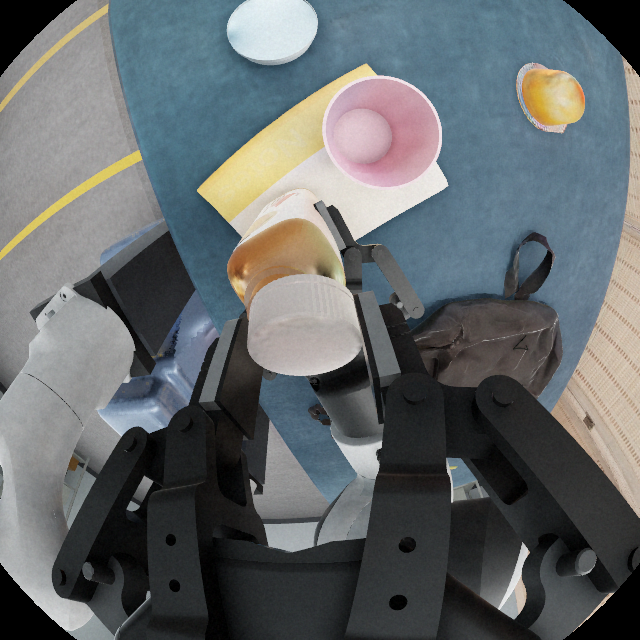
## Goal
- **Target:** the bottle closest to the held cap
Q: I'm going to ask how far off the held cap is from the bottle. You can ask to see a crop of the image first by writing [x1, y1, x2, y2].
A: [190, 140, 450, 400]
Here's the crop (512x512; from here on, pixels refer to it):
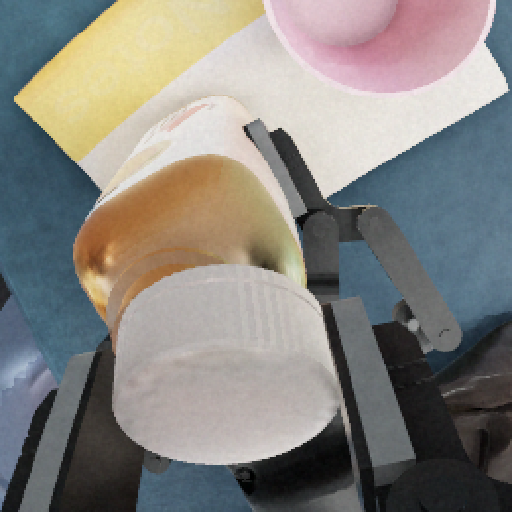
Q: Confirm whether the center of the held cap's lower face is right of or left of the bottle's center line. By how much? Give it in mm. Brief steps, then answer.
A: Leading end at (222, 338), bottle at (179, 346)
Gap along the axis ≈ 18.6 mm
Pushed straight on, it lands at (223, 291)
Its miss has a component of 39.6 px right
Scale that way ≈ 4.5 px/mm
Offset = 39.6 / 4.5 = 8.8 mm
=> 8.8 mm right
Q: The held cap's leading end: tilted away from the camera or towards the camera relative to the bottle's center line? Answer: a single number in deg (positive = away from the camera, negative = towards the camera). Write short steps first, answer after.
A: If it were straight, the held cap would be seen about 34° from end-on
It's seen about 51° from end-on
Its rear end leans 51 - 34 = 17° away from the camera, so its leading end points towards the camera
=> -17
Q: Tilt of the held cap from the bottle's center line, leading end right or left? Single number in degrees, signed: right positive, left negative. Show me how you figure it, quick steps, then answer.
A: Leading end at (222, 338)
10 mm back along its center line: (225, 383)
If it were straight, that would be at (222, 371)
The difference has a component of 4.9 px right
At about 5.76 px/mm, that's 4.9 / 5.76 = 0.9 mm
Its rear end leans asin(0.9 / 10) = 5° that way, so its leading end points left
=> -5
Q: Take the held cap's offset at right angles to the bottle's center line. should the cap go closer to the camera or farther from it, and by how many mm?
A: farther from the camera, 15.3 mm
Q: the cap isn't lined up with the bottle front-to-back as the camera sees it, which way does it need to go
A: back, away from the camera
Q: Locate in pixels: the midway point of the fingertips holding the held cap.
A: (224, 387)
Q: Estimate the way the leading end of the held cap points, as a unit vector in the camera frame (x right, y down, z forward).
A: [-0.09, -0.80, 0.60]
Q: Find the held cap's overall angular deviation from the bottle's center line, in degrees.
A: 18
